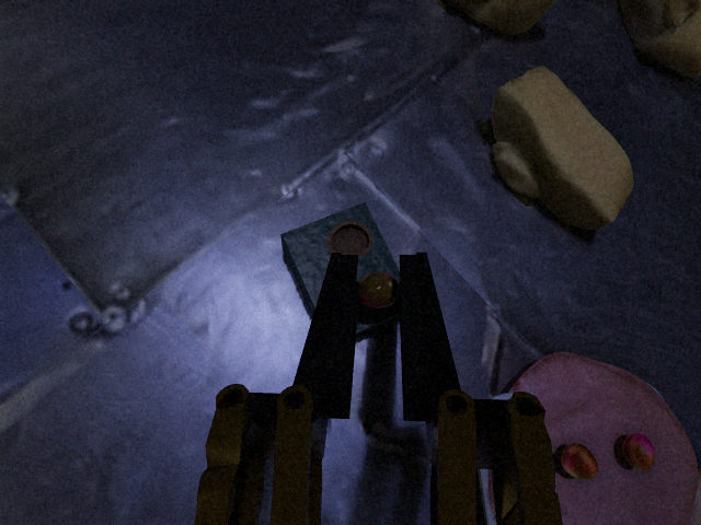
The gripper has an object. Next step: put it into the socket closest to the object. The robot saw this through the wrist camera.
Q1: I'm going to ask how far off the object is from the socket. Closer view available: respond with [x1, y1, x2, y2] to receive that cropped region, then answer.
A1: [320, 250, 430, 360]
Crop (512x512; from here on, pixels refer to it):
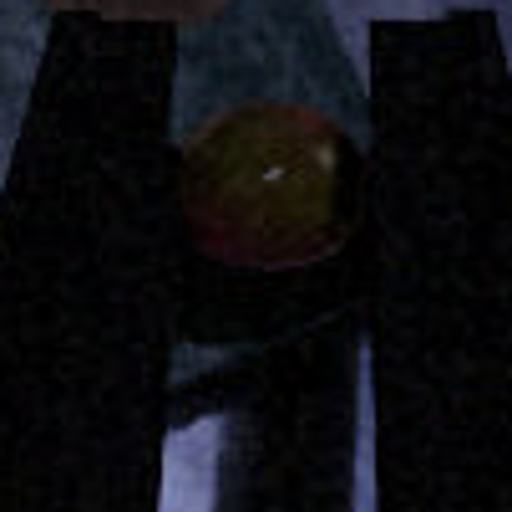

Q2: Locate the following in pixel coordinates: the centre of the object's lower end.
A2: (266, 196)

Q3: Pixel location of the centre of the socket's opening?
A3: (257, 202)

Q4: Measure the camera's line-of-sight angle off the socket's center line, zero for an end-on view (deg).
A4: 16°

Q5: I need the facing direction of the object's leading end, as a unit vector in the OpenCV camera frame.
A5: [-0.18, 0.36, 0.91]

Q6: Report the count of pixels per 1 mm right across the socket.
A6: 8.4

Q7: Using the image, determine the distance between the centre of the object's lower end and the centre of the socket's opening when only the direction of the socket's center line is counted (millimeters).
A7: 25.6 mm

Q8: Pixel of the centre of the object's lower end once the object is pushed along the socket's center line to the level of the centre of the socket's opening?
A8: (221, 239)

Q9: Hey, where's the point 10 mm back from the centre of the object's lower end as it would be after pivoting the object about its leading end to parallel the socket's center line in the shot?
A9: (287, 176)

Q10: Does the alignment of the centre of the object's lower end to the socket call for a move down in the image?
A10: no

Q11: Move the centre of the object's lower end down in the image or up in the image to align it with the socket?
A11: up

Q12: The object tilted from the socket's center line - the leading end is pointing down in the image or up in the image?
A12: down

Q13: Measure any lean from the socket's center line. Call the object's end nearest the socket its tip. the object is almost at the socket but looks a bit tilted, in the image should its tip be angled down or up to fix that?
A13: its tip should be angled up.

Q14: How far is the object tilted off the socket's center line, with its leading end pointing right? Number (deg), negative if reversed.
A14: -2

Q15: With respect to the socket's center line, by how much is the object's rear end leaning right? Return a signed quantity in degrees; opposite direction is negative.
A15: 2

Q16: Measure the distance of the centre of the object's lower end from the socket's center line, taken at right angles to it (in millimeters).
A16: 6.2 mm
